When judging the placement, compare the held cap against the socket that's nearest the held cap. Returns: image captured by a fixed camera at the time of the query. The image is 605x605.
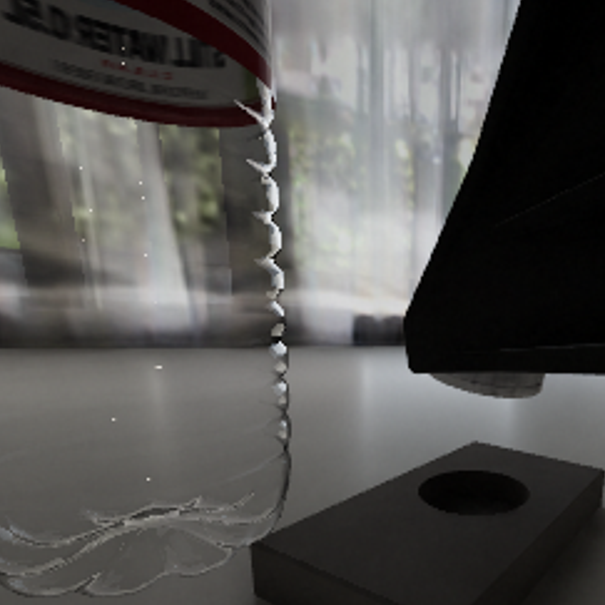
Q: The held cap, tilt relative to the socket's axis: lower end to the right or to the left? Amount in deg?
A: 7.9 degrees left

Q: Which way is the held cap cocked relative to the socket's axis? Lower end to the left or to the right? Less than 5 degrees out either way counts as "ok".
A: left

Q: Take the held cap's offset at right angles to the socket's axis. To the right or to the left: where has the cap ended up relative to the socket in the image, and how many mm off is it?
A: To the right, 1.2 mm

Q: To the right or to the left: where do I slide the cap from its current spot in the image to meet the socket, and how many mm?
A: To the left, 1.2 mm

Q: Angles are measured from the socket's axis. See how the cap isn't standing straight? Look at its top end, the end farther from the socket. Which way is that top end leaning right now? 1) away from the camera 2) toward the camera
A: 2

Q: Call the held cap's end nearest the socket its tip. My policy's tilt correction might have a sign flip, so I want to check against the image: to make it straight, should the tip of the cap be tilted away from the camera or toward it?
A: The tip should be tilted toward the camera.

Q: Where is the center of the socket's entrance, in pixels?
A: (474, 490)

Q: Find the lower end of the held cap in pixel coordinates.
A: (484, 376)

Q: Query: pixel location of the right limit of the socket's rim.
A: (529, 492)

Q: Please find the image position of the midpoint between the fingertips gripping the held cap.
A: (449, 340)

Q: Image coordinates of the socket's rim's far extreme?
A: (475, 470)

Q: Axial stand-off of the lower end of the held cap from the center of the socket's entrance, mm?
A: 31.7 mm

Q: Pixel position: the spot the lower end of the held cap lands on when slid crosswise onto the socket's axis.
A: (479, 373)

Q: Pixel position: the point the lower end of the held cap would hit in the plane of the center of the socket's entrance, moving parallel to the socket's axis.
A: (478, 497)
